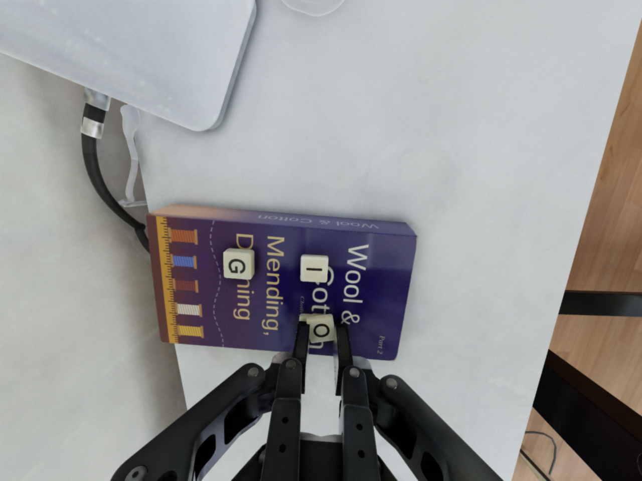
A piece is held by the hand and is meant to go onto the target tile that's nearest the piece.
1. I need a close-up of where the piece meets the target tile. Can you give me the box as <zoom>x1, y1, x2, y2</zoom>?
<zoom>270, 280, 370, 380</zoom>
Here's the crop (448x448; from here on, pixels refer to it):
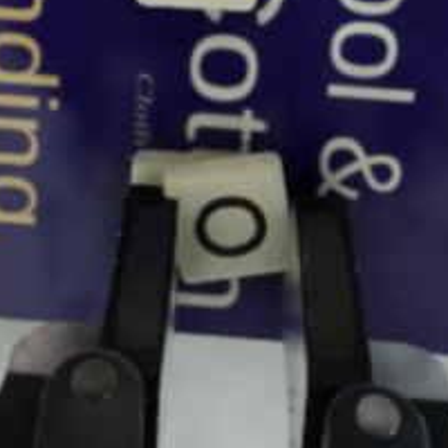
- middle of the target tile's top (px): (185, 218)
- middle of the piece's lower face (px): (230, 210)
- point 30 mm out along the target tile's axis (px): (171, 356)
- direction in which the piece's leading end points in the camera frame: [0.01, -0.18, 0.98]
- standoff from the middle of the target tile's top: 1.9 mm
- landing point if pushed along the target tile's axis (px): (230, 203)
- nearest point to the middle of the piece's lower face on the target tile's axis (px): (185, 225)
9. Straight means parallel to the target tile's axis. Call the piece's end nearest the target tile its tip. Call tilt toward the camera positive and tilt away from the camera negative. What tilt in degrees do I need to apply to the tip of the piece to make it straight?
+3.2°
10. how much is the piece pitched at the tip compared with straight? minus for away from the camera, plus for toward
-3.2°
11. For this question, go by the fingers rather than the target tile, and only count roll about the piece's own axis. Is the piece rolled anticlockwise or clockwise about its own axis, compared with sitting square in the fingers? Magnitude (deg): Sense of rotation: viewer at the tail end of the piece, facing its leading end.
anticlockwise, 14.0°
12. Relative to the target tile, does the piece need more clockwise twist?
Yes.
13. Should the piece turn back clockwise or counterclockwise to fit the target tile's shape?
clockwise
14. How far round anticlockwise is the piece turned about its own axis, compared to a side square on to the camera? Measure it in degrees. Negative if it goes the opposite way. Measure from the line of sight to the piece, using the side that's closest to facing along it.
+10.2
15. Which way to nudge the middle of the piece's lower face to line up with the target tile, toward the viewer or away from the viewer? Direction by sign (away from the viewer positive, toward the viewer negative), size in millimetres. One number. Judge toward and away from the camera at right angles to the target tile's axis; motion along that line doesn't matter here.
+3.4
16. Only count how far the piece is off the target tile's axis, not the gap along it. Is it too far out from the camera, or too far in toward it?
Too far in toward the camera, 3.4 mm.
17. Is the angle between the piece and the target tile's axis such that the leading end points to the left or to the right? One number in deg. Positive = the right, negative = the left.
-0.4
